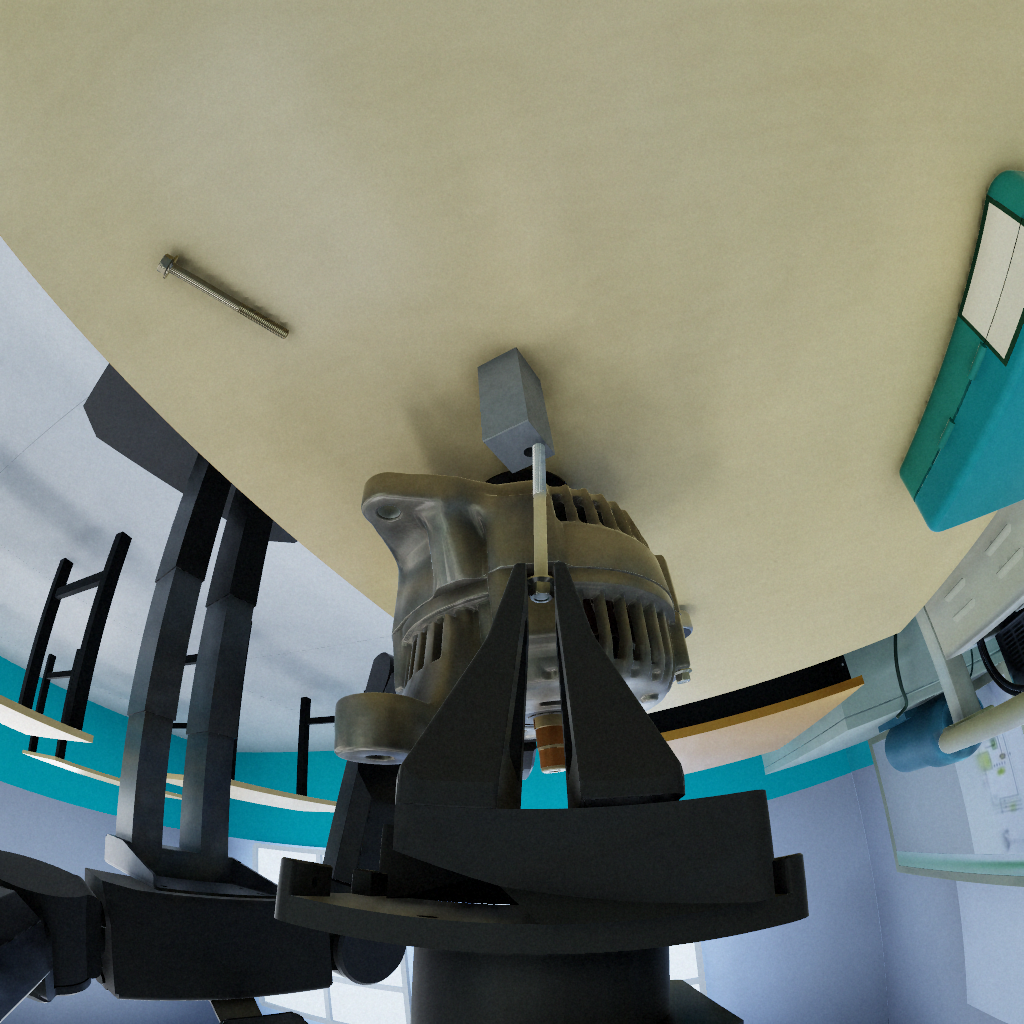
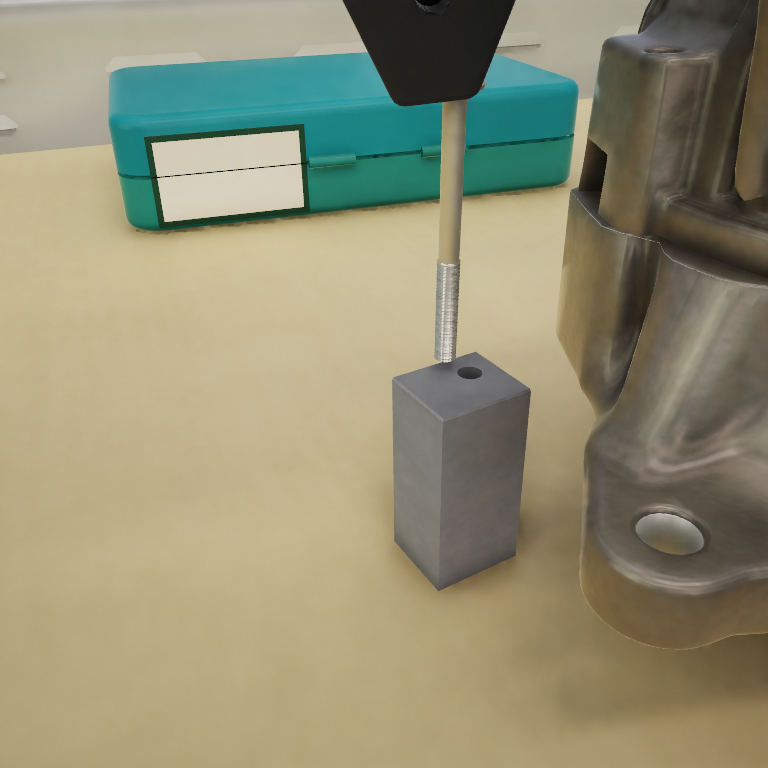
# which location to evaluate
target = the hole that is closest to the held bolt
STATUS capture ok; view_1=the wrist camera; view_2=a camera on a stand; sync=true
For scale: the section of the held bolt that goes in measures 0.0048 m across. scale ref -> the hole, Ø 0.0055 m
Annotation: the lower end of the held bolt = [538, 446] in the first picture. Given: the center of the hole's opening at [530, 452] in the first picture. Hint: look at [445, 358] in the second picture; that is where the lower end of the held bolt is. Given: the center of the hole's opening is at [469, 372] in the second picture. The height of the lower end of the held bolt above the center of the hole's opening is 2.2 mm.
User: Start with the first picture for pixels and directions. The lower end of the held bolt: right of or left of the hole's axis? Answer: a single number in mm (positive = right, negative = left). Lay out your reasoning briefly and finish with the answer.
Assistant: Leading end at [538, 446], hole at [530, 452]
Gap along the axis ≈ 2.2 mm
Pushed straight in, it lands at [537, 442]
Its miss has a component of 8.7 px right
Scale that way ≈ 2.59 px/mm
Offset = 8.7 / 2.59 = 3.4 mm
Answer: 3.4
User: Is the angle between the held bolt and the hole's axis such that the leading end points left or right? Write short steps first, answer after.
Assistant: Leading end at [538, 446]
50 mm back along its center line: [540, 559]
If it were straight, that would be at [557, 558]
The difference has a component of 16.5 px left
At about 3.14 px/mm, that's 16.5 / 3.14 = 5.3 mm
Its tail end leans asin(5.3 / 50) = 6° that way, so its leading end points right
Answer: right
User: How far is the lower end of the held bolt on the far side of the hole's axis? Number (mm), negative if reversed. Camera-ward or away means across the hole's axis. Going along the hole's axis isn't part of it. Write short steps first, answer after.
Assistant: The first picture: leading end at [538, 446], hole at [530, 452]
The second picture: leading end at [445, 358], hole at [469, 372]
Let g be the gap along the axis, d the offset away from the first picture's camera, and s the offset to the right in the first picture
s ≈ 3.4 mm
In the first picture it looks -1.7 mm out along the axis: 0.73 g + 0.68 d - 0.01 s = -1.7
In the second picture it looks -5.6 mm across the axis (right is positive): 0.96 d - 0.27 s = -5.6
Solving: g = 2.3 mm, d = -4.9 mm
Answer: -4.9
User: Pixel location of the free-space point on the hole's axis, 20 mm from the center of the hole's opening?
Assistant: [536, 491]
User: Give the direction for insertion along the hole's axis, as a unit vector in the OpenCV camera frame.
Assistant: [-0.09, -0.80, 0.60]
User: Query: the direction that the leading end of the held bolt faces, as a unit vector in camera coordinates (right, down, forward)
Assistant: [0.02, -0.80, 0.60]
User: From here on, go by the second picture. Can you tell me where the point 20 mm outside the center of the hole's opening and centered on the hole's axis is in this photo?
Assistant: [473, 288]
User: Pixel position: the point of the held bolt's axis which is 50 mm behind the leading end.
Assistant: [453, 133]
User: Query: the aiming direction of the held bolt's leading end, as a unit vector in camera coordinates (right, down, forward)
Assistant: [0.02, 0.80, 0.60]
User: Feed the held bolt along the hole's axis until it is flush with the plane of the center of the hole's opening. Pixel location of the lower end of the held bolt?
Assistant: [444, 367]
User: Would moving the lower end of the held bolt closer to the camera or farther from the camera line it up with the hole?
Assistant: closer
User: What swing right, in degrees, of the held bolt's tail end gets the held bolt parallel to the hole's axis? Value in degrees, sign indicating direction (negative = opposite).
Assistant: -1
